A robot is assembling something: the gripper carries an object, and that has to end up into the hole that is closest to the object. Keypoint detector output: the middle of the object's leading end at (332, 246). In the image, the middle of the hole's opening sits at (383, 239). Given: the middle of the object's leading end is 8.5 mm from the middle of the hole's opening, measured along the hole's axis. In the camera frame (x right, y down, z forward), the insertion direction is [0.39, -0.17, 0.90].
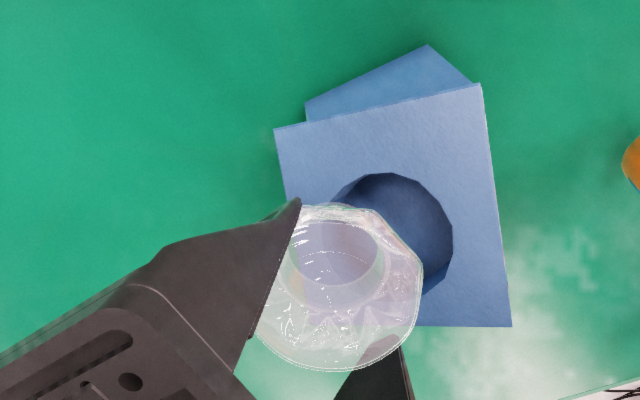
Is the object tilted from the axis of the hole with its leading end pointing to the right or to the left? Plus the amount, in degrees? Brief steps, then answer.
Leading end at (332, 246)
30 mm back along its center line: (330, 283)
If it were straight, that would be at (303, 269)
The difference has a component of 25.4 px to the right
At about 2.52 px/mm, that's 25.4 / 2.52 = 10.1 mm
Its back end leans asin(10.1 / 30) = 20° that way, so its leading end points to the left
Answer: 20 deg left

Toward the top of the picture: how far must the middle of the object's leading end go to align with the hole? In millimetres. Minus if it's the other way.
+3.1

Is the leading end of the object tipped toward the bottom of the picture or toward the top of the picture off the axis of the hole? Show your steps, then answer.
Leading end at (332, 246)
30 mm back along its center line: (330, 283)
If it were straight, that would be at (303, 269)
The difference has a component of 12.7 px toward the bottom of the picture
At about 2.57 px/mm, that's 12.7 / 2.57 = 4.9 mm
Its back end leans asin(4.9 / 30) = 9° that way, so its leading end points toward the top of the picture
Answer: Up

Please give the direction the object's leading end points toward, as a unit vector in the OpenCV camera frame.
[0.05, -0.35, 0.94]

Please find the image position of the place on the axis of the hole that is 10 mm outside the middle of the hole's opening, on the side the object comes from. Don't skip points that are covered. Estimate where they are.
(377, 246)

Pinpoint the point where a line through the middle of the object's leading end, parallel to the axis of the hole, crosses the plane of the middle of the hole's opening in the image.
(339, 241)
